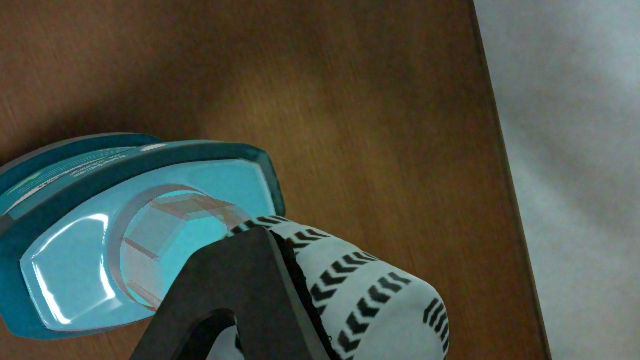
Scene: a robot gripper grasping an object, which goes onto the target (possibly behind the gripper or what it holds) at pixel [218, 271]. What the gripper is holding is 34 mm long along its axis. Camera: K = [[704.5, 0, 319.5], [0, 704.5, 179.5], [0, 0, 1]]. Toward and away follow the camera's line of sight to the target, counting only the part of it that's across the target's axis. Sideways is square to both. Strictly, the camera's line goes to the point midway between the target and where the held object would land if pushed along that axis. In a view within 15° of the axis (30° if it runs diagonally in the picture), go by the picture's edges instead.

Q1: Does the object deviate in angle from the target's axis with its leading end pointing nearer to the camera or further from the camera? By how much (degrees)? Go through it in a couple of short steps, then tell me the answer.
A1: Leading end at [250, 299]
20 mm back along its center line: [327, 342]
If it were straight, that would be at [301, 327]
The difference has a component of 32.8 px further from the camera
At about 5.21 px/mm, that's 32.8 / 5.21 = 6.3 mm
Its back end leans asin(6.3 / 20) = 18° that way, so its leading end points nearer to the camera
Final answer: nearer, 18°
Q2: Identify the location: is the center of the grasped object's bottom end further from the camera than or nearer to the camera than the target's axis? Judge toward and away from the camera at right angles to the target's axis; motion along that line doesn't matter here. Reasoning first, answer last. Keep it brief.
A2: Leading end at [250, 299], target at [218, 271]
Gap along the axis ≈ 10.5 mm
Pushed straight on, it lands at [228, 287]
Its miss has a component of 16.2 px further from the camera
Scale that way ≈ 4.67 px/mm
Offset = 16.2 / 4.67 = 3.5 mm
Final answer: further
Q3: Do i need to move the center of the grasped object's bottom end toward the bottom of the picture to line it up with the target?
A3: no
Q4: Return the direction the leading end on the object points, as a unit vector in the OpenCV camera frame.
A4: [-0.69, -0.24, 0.68]
